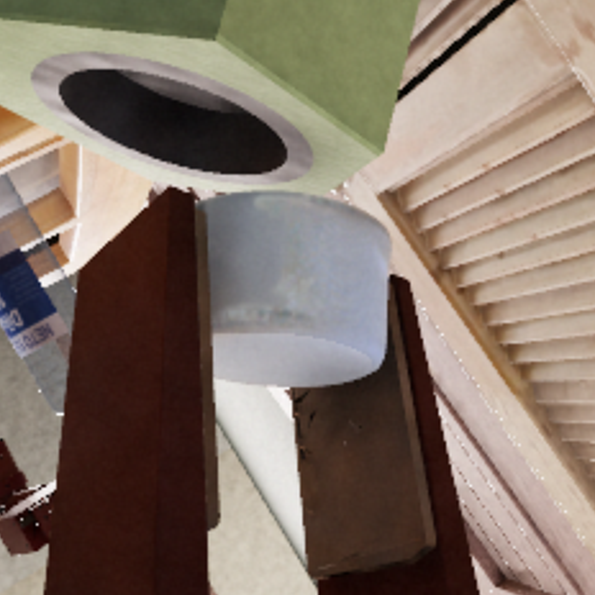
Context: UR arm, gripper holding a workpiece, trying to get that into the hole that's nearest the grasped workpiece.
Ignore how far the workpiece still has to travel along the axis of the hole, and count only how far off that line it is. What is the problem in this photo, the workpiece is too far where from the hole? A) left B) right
B
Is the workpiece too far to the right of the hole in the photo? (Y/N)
Y
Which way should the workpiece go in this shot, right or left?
It should go left.
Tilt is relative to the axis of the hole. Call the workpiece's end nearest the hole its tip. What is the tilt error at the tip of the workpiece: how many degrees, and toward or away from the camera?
11° away from the camera
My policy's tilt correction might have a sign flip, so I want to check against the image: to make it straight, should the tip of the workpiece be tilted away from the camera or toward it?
The tip should be tilted toward the camera.
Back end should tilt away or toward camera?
away
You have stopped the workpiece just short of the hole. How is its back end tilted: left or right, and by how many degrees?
Right, 9°
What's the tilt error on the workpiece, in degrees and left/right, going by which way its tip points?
9° left
